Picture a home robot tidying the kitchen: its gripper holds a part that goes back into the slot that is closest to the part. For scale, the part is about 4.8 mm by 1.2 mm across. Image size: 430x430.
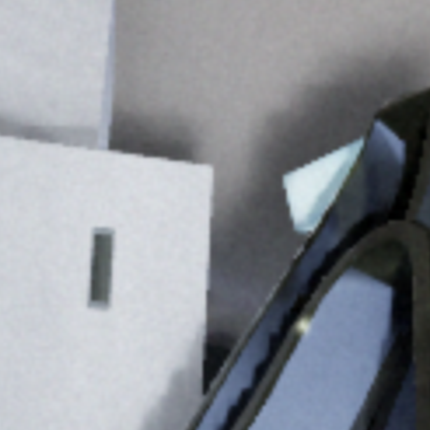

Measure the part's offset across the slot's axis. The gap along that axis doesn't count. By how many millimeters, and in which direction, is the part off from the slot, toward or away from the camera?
8.3 mm away from the camera
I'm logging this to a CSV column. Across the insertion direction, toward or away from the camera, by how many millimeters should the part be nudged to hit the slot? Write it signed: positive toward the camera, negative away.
8.3
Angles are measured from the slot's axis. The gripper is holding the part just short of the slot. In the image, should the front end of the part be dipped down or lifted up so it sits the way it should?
up
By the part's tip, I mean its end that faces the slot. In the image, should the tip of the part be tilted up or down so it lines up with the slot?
up
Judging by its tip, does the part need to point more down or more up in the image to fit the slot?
up
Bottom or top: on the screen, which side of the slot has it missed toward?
top
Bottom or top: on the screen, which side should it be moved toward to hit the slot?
bottom
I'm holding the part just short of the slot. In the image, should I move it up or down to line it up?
down
